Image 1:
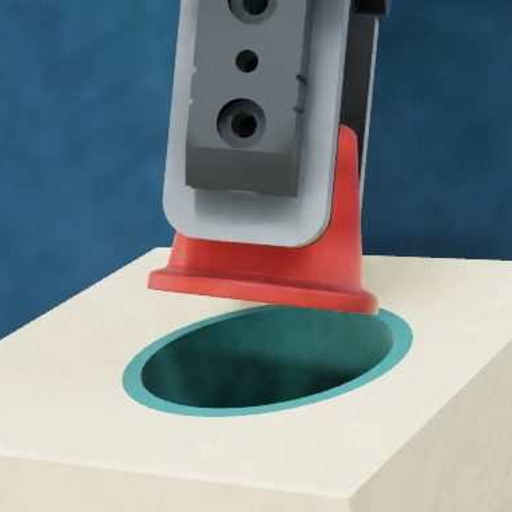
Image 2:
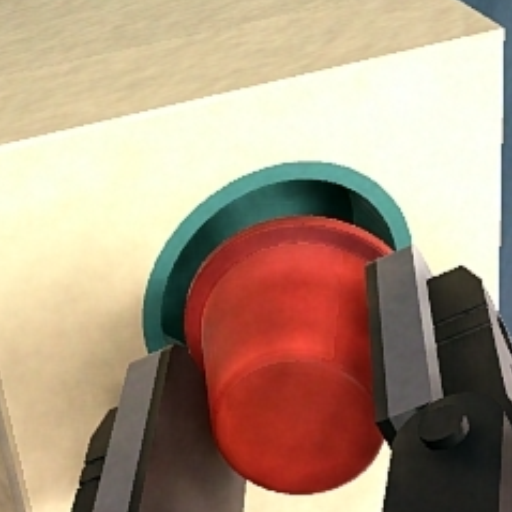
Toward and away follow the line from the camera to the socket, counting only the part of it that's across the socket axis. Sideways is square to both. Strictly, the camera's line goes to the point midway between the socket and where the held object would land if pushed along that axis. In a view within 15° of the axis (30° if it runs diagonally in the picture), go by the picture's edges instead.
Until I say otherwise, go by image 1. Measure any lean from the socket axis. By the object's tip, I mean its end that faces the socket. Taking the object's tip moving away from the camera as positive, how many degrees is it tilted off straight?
-19°

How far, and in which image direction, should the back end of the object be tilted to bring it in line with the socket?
16° to the left
